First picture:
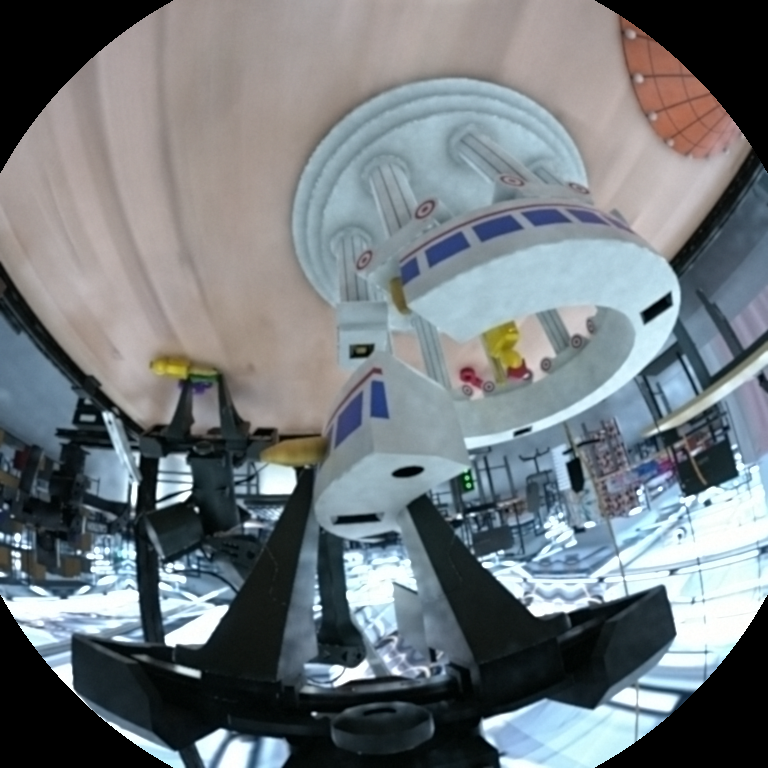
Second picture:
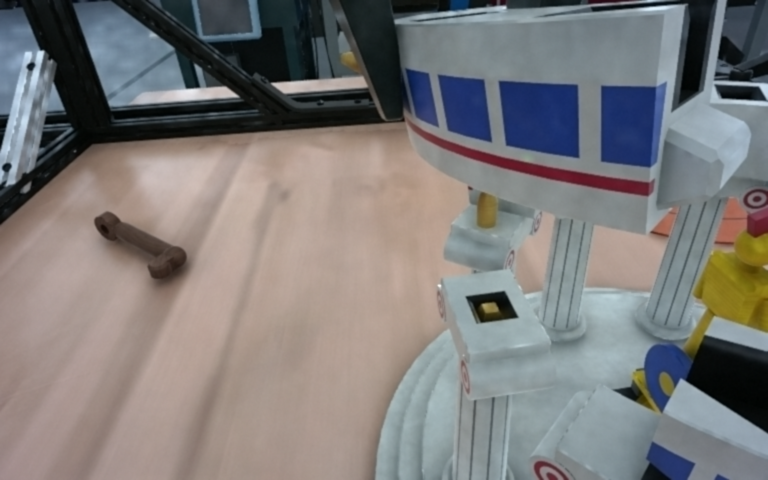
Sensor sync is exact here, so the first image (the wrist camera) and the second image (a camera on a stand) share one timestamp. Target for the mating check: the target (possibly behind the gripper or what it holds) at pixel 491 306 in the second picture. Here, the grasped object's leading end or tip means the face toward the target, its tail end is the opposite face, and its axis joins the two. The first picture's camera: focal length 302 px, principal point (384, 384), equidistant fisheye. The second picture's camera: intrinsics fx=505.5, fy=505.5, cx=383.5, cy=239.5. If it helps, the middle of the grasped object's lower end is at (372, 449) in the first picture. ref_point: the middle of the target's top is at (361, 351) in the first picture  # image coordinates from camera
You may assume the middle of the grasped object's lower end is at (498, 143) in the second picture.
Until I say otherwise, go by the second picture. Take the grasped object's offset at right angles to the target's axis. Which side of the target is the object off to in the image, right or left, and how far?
Left, 1.0 mm
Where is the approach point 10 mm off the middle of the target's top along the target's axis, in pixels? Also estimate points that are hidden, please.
(493, 278)
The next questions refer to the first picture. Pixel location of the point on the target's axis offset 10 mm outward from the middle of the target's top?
(363, 369)
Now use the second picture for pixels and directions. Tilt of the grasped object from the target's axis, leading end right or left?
right
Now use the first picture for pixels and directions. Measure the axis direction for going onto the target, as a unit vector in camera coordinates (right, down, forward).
[-0.13, -0.87, 0.48]
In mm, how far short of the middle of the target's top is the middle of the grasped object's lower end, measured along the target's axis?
48.6 mm
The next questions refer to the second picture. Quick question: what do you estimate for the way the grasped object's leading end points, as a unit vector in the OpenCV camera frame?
[0.10, 0.90, 0.42]
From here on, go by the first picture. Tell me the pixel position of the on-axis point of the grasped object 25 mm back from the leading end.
(379, 510)
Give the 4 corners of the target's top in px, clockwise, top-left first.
(336, 331), (389, 328), (382, 368), (339, 371)
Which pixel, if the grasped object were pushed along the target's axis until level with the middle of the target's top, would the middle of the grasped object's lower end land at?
(361, 349)
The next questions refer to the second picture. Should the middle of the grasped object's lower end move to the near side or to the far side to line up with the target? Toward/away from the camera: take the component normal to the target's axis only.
near side
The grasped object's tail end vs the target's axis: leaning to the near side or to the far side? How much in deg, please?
far side, 8°
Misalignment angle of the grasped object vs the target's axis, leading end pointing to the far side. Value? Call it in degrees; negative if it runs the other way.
-8
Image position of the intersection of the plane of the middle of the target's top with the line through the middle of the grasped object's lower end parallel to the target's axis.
(488, 302)
